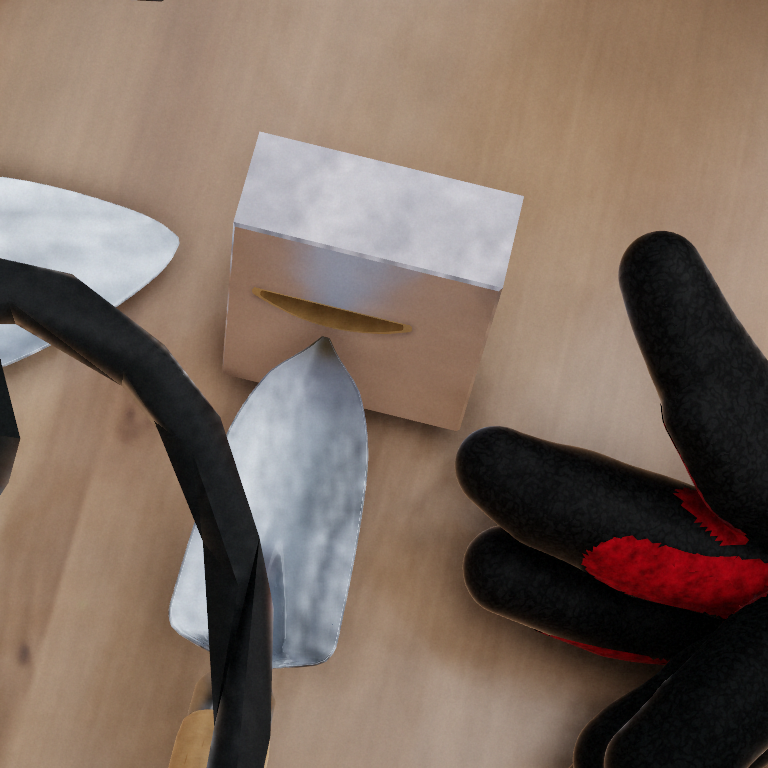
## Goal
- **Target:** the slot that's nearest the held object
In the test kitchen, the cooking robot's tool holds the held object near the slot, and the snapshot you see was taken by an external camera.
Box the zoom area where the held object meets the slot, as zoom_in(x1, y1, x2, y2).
zoom_in(40, 280, 510, 750)
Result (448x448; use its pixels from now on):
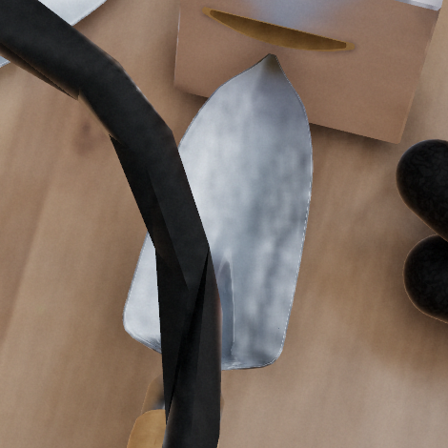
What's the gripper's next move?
Tilt the held object's tail end 5° away from the camera, pivoting on its leading end. Shift the held object 6 mm towards the camera. Then push it straight in.
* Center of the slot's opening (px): (277, 35)
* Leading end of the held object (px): (272, 54)
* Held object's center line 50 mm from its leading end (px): (217, 268)
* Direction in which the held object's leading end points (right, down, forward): [0.20, -0.84, 0.50]
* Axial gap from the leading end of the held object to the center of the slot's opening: 1 mm
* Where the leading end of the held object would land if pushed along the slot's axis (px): (273, 48)
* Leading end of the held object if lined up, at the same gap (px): (275, 41)
